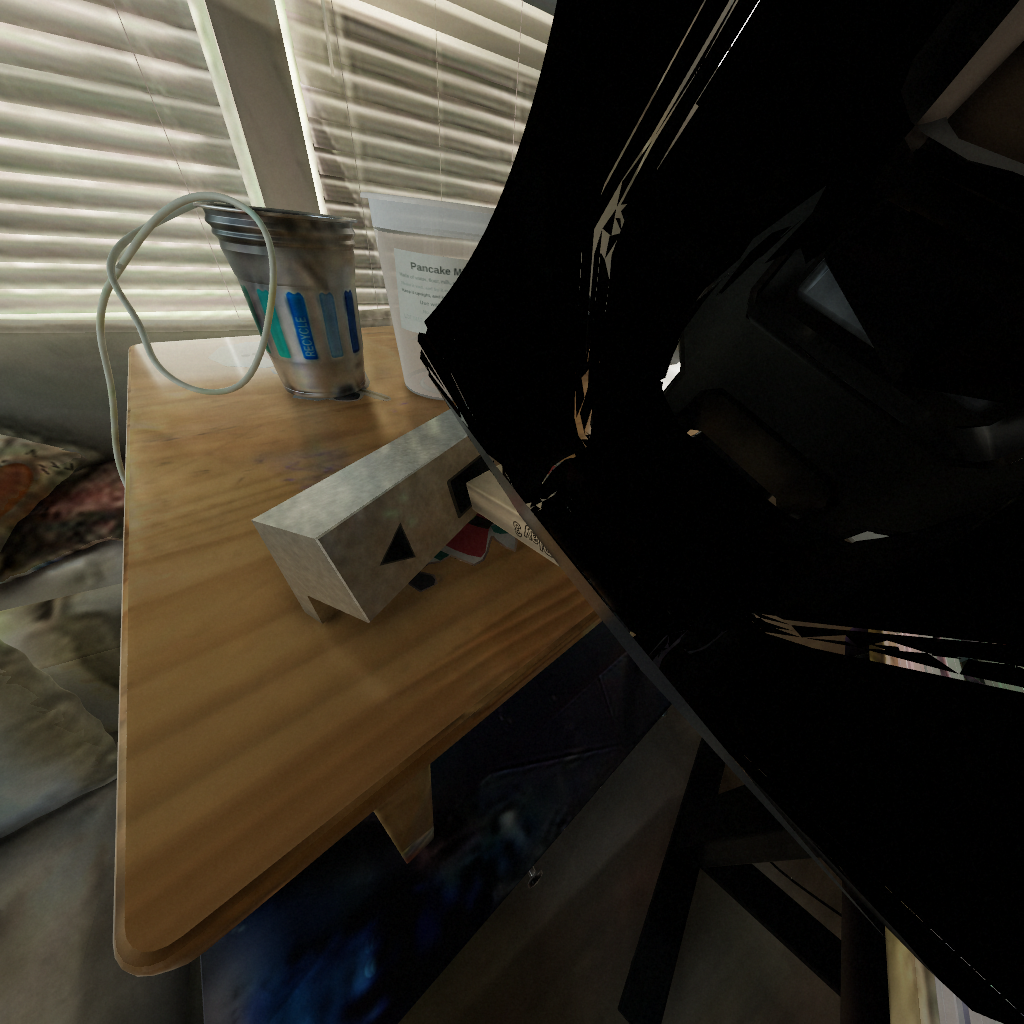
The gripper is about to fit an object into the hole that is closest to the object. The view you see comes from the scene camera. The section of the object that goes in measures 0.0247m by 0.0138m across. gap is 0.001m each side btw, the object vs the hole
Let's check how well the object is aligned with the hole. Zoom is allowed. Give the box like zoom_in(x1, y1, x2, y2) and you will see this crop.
zoom_in(420, 420, 530, 530)
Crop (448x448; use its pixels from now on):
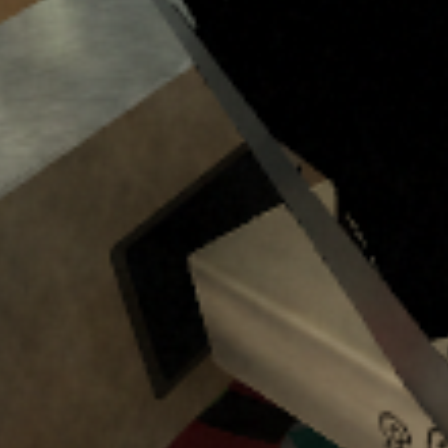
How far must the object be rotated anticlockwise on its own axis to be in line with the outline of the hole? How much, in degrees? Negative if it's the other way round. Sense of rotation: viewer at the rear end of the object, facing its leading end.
-2.0
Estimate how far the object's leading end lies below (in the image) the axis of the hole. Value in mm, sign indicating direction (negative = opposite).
-1
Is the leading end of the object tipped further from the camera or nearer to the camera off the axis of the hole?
further
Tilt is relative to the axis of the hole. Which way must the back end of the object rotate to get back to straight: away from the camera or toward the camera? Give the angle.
Away from the camera, 15.0°
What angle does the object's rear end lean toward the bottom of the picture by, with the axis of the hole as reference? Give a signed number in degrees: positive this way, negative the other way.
15.3
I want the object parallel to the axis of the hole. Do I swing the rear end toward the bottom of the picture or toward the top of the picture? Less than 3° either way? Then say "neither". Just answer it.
up
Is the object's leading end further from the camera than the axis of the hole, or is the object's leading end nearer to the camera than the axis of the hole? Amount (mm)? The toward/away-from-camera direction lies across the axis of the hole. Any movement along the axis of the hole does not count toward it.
1 mm further
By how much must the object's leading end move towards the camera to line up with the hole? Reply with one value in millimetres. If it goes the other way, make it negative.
1
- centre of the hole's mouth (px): (217, 255)
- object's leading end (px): (293, 257)
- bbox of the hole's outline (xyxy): [122, 134, 296, 384]
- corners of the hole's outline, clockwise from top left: (122, 251), (266, 134), (296, 258), (165, 384)
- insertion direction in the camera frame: [-0.86, -0.13, 0.49]
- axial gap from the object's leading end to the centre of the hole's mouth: 9 mm
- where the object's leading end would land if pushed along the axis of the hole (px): (221, 250)
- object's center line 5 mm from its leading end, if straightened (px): (333, 261)
